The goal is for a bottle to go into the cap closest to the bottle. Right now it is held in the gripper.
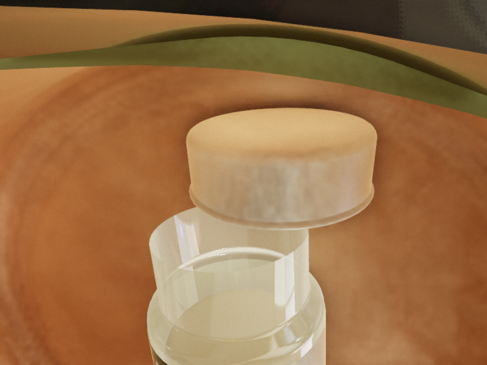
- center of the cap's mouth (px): (278, 183)
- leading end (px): (229, 228)
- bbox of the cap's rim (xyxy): [192, 155, 370, 228]
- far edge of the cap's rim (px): (272, 155)
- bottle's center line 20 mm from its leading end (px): (236, 301)
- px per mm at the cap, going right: 4.4
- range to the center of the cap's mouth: 7.4 cm
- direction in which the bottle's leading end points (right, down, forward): [-0.07, -0.95, -0.30]
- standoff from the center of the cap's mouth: 9.2 mm
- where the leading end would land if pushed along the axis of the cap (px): (226, 192)
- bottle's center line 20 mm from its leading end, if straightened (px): (234, 295)
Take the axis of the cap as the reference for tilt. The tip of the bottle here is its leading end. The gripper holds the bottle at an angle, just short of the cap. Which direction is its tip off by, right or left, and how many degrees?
Left, 2 degrees
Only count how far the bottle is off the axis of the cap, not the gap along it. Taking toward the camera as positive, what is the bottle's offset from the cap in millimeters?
3.7 mm
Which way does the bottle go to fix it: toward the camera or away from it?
Away from the camera, 3.7 mm.
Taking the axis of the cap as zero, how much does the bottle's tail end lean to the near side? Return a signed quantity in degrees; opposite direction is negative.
6
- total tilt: 6°
